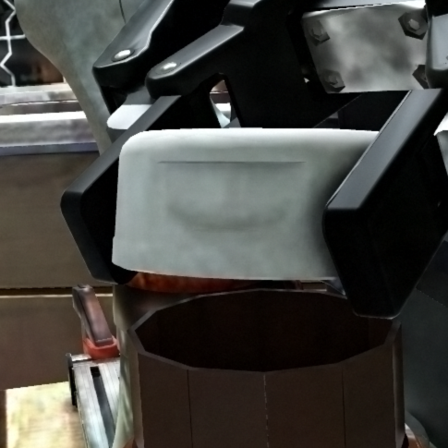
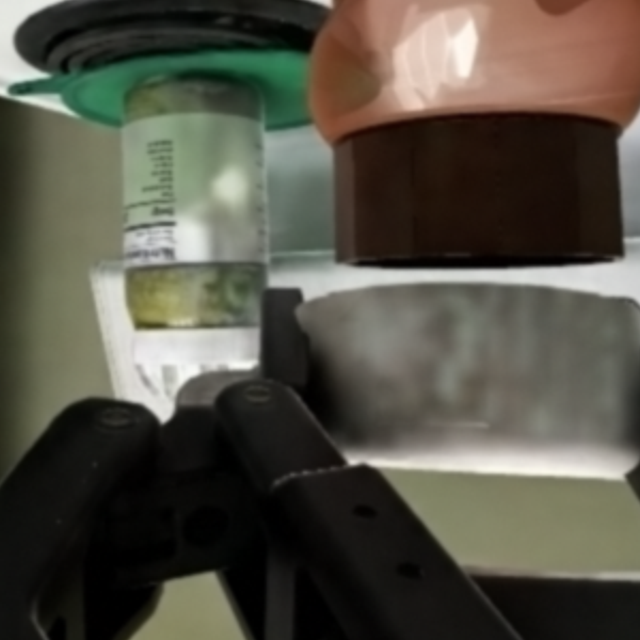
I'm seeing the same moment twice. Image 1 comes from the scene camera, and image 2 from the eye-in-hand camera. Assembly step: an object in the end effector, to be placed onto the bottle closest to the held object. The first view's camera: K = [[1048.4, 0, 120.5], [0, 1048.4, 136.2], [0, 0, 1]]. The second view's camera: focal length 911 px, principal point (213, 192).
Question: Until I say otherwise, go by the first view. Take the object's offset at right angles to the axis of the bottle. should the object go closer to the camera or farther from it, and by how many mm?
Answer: closer to the camera, 8 mm
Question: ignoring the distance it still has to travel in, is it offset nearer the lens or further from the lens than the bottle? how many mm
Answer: further from the lens, 8 mm
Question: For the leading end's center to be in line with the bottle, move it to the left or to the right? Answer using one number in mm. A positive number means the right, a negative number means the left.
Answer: 0
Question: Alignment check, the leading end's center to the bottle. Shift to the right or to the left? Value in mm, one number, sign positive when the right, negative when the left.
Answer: 0
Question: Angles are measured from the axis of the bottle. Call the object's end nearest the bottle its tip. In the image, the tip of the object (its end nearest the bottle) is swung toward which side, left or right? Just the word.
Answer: left
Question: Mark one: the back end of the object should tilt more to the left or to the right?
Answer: left
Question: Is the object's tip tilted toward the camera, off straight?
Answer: Yes.
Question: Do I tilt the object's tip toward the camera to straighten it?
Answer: No.
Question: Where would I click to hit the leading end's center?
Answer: (260, 264)
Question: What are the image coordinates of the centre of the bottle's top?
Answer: (261, 325)
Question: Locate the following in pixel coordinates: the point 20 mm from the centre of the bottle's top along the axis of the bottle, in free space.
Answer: (255, 214)
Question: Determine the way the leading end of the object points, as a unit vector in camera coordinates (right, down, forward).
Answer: [-0.01, 1.00, -0.03]
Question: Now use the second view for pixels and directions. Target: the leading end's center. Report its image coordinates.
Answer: (460, 315)
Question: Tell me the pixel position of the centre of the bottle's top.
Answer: (476, 263)
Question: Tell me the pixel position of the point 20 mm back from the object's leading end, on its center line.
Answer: (463, 441)
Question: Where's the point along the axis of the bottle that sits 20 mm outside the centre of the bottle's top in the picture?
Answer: (480, 381)
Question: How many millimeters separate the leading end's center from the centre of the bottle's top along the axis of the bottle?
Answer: 9 mm
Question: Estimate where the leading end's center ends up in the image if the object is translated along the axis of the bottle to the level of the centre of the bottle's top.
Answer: (458, 261)
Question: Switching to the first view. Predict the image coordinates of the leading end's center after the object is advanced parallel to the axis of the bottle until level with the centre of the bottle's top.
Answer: (262, 311)
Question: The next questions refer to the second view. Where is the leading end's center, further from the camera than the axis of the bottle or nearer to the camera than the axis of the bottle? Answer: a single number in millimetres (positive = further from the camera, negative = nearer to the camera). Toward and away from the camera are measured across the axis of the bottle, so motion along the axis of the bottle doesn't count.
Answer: -8
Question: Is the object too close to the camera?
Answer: Yes.
